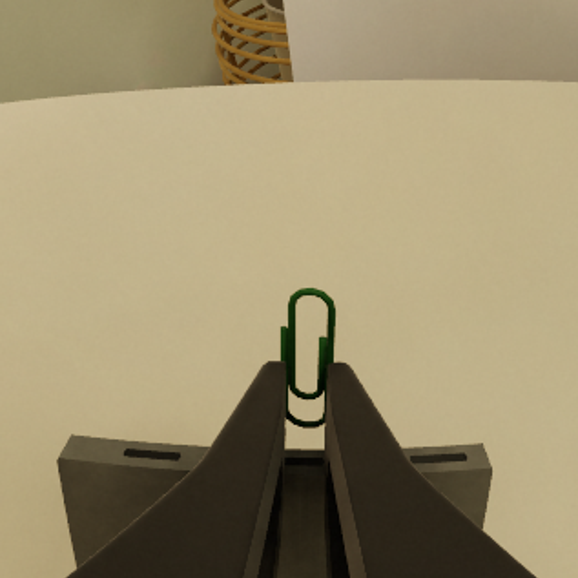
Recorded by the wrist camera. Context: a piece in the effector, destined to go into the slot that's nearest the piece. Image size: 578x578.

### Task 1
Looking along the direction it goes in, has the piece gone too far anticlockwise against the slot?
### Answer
No

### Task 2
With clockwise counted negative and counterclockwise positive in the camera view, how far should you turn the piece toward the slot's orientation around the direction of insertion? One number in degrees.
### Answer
+10.5°

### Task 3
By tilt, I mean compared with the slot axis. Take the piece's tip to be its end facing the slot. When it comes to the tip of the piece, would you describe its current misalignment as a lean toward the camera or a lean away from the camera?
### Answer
Away

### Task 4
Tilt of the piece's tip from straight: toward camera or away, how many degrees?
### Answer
Away, 14.8°

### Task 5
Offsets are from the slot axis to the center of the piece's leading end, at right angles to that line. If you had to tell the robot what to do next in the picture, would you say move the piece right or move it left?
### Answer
I'd say move it left.

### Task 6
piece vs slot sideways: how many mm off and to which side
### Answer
1.7 mm, right

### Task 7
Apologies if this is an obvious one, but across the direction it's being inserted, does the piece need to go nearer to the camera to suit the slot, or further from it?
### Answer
nearer

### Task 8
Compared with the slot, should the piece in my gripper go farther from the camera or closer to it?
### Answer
It should go closer to the camera.

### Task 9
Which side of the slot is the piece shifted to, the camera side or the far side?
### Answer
The far side, 6.6 mm.

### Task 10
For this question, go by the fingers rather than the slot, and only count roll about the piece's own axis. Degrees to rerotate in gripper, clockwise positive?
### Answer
-10.9°
